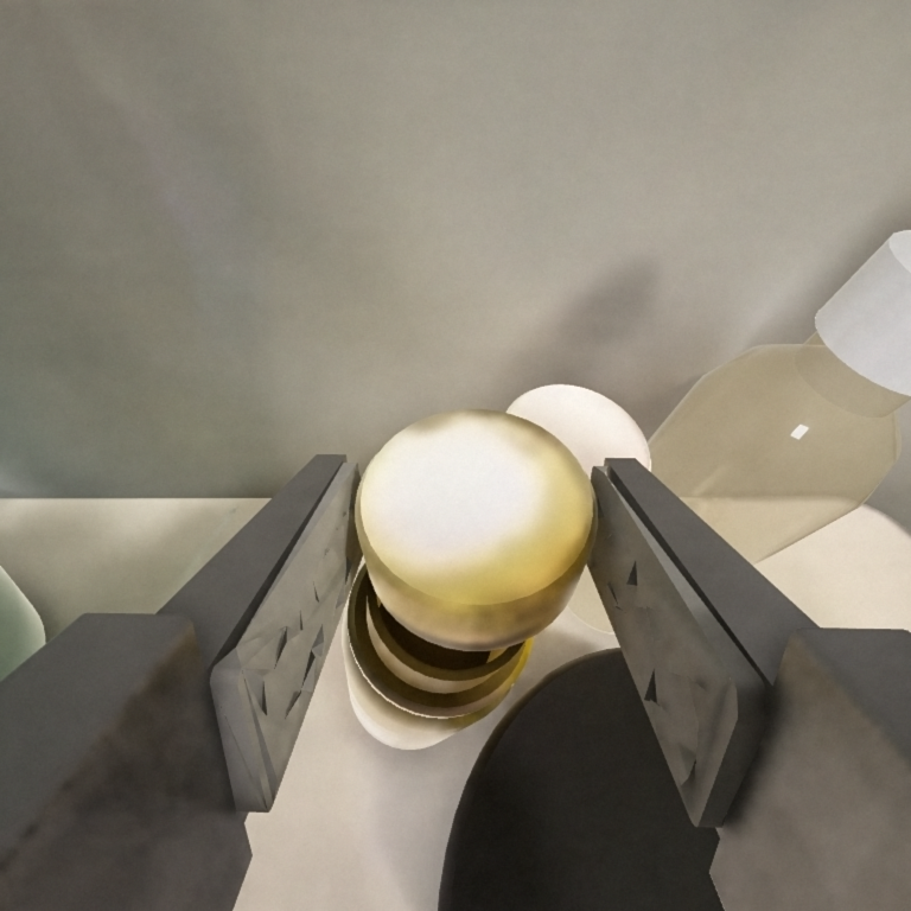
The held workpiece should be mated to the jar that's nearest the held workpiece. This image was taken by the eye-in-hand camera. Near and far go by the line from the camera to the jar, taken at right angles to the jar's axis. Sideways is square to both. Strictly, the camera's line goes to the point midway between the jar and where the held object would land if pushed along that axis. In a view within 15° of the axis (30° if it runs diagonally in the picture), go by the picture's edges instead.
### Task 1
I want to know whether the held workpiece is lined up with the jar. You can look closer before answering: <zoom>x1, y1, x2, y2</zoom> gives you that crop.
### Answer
<zoom>330, 410, 700, 780</zoom>
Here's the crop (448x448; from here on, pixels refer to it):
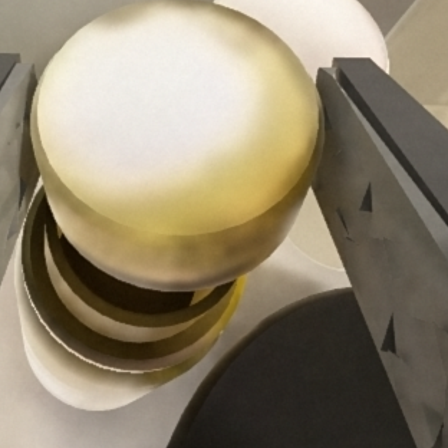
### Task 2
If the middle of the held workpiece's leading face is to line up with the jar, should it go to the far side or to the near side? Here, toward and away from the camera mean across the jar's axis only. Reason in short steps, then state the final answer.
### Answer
Leading end at (173, 162), jar at (149, 215)
Gap along the axis ≈ 5.6 mm
Pushed straight on, it lands at (165, 179)
Its miss has a component of 39.2 px to the far side
Scale that way ≈ 7.23 px/mm
Offset = 39.2 / 7.23 = 5.4 mm
So: near side
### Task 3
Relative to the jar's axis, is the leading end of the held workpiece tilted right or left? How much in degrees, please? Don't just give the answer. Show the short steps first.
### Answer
Leading end at (173, 162)
10 mm back along its center line: (176, 120)
If it were straight, that would be at (190, 125)
The difference has a component of 15.5 px left
At about 9.04 px/mm, that's 15.5 / 9.04 = 1.7 mm
Its back end leans asin(1.7 / 10) = 10° that way, so its leading end points right
So: right, 10°
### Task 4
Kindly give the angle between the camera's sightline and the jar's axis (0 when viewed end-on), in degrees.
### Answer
21°
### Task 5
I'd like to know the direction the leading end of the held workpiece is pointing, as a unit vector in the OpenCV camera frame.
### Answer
[0.00, 0.62, 0.79]
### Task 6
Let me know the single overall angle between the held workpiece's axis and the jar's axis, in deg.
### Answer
10°
